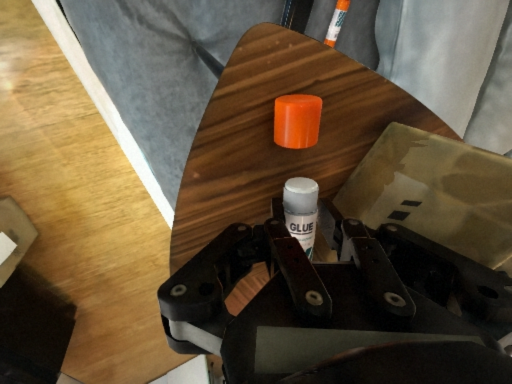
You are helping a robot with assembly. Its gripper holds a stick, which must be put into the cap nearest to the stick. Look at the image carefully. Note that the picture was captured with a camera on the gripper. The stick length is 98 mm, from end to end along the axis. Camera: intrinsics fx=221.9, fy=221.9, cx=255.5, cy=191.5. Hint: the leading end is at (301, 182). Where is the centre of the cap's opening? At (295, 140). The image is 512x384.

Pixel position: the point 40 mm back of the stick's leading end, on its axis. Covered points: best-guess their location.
(297, 229)
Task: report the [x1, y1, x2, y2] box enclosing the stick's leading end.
[285, 176, 317, 188]
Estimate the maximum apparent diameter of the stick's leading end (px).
32 px
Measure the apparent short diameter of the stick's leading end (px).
12 px
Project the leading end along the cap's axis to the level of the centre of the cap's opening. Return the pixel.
(305, 140)
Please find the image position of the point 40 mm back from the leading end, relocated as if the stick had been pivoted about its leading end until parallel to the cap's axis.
(297, 225)
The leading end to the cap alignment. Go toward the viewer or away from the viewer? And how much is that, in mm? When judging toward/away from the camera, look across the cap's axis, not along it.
away, 0.3 mm
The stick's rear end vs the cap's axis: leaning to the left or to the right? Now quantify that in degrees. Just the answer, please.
right, 1°
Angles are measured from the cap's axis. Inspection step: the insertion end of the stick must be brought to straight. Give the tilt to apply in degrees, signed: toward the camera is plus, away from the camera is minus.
8°
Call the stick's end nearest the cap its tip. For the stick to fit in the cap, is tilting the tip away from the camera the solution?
No
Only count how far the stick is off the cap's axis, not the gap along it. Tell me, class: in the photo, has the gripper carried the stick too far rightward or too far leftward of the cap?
It has carried it too far rightward.
